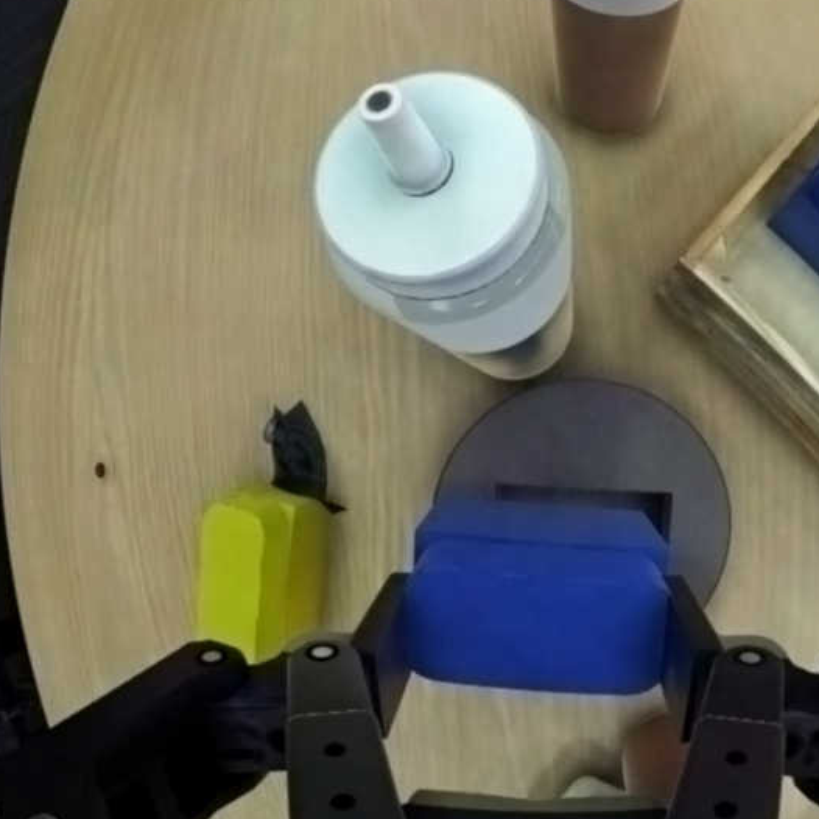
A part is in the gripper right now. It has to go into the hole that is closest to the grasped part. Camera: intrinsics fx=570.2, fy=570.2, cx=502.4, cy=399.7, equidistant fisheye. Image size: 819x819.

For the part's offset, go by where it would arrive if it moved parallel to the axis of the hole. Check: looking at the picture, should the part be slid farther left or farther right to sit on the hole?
Farther right
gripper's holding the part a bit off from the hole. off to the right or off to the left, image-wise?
to the left
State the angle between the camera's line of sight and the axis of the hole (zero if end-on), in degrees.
11.1
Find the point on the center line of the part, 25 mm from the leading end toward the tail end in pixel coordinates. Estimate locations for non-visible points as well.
[537, 581]
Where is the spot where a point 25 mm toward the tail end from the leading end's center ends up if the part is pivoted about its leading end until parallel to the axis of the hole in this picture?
[532, 572]
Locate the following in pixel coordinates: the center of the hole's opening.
[581, 532]
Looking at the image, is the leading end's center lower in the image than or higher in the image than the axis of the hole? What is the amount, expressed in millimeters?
0.2 mm lower
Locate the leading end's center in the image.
[537, 552]
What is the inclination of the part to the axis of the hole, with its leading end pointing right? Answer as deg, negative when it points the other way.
-3.6
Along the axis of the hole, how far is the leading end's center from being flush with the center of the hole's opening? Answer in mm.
Hard to tell from nearly end-on: about 12 to 34 mm. A look from the side would help.
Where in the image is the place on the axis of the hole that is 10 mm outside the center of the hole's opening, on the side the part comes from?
[582, 538]
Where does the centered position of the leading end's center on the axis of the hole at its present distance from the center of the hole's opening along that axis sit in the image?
[583, 551]
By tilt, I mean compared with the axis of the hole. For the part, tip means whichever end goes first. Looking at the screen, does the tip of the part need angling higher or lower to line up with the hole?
Lower
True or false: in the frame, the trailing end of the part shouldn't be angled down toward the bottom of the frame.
True
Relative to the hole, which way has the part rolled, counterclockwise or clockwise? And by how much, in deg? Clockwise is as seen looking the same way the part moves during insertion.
1.5° clockwise
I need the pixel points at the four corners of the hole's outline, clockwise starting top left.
[496, 482], [673, 492], [664, 579], [491, 569]
